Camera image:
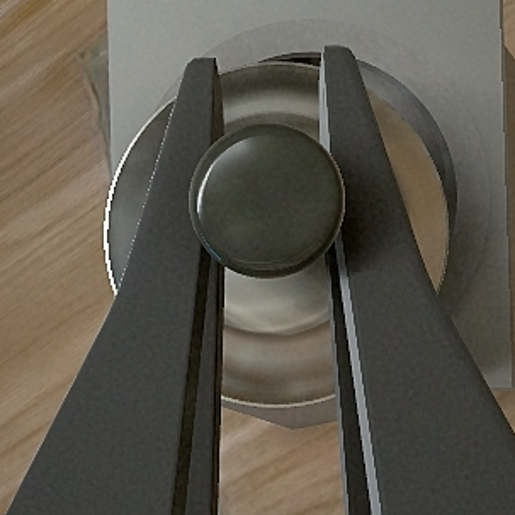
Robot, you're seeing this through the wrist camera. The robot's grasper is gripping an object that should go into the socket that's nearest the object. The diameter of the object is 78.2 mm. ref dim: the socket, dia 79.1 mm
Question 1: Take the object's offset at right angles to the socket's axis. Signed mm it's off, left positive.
9.9 mm
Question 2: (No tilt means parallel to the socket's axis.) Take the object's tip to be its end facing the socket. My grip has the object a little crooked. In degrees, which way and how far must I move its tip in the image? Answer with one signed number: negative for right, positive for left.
2°
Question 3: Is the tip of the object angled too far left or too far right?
Too far right
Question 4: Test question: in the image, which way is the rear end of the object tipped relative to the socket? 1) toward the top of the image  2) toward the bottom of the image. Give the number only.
1
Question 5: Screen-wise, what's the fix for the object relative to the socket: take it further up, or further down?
Take it further up on the screen.
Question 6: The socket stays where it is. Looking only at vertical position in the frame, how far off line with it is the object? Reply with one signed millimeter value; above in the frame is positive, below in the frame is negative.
-6.0 mm
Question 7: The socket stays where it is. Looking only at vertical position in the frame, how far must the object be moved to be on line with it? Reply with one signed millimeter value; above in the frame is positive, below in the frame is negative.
+6.0 mm
